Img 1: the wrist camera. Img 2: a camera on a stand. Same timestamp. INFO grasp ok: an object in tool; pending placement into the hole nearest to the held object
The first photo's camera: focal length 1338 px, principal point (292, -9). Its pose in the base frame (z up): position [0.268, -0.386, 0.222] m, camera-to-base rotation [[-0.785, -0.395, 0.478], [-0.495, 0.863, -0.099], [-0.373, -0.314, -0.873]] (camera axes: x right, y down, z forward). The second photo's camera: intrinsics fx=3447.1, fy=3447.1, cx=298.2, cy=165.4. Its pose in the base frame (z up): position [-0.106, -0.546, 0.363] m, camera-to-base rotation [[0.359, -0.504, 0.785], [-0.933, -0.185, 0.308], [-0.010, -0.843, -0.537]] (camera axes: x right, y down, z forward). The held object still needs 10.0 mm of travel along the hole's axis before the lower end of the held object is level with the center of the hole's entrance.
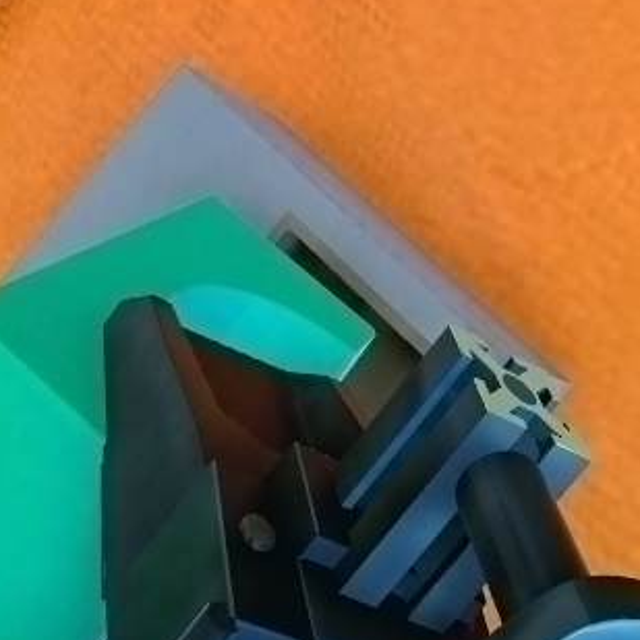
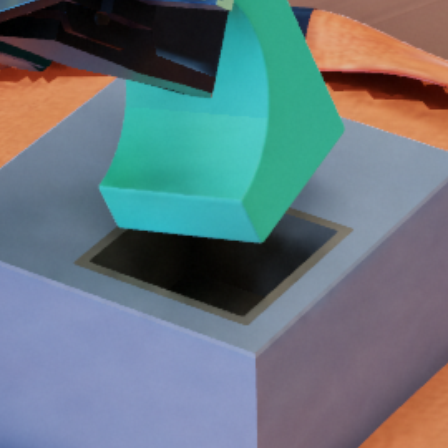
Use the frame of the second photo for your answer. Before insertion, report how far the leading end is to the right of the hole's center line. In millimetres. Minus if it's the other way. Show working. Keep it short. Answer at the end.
Leading end at (233, 180), hole at (214, 246)
Gap along the axis ≈ 10.0 mm
Pushed straight in, it lands at (234, 230)
Its miss has a component of 20.3 px right
Scale that way ≈ 5.94 px/mm
Offset = 20.3 / 5.94 = 3.4 mm
Final answer: 3.4
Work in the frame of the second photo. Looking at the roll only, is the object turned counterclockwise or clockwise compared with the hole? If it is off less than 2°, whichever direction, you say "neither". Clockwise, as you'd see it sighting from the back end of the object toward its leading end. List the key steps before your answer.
Across its leading end, its midline runs from (189, 238) to (275, 123)
Matched to the hole, that would run from (189, 238) to (275, 123)
So it's rolled about 0°
Final answer: neither
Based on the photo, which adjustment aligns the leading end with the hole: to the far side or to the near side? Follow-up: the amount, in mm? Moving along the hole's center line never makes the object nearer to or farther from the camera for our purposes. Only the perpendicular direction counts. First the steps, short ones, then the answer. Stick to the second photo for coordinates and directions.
The second photo: leading end at (233, 180), hole at (214, 246)
The first photo: leading end at (233, 344), hole at (289, 380)
Let g be the gap along the axis, d the offset away from the second photo's camera, and s the offset to the right in the second photo
s ≈ 3.4 mm
In the second photo it looks 11.0 mm out along the axis: 0.83 g + 0.56 d = 11.0
In the first photo it looks 8.2 mm out along the axis: 0.38 g + 0.93 d = 8.2
Solving: g = 10.1 mm, d = 4.7 mm
Final answer: near side, 4.7 mm
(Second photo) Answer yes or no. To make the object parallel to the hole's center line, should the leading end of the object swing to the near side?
yes
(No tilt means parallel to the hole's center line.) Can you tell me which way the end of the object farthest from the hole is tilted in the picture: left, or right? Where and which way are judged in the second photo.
Left
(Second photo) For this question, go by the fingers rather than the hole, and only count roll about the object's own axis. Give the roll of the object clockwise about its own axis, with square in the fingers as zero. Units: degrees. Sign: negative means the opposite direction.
-1
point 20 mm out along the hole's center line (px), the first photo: (230, 370)
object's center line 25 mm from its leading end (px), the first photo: (151, 403)
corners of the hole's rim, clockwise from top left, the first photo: (288, 227), (436, 368), (290, 544), (153, 390)
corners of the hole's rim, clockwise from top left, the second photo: (88, 261), (187, 179), (338, 231), (243, 317)
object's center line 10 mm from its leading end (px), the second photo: (211, 135)
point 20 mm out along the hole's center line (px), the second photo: (211, 145)
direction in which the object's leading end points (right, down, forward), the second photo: [0.35, 0.75, 0.56]
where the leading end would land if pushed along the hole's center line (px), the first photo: (262, 350)
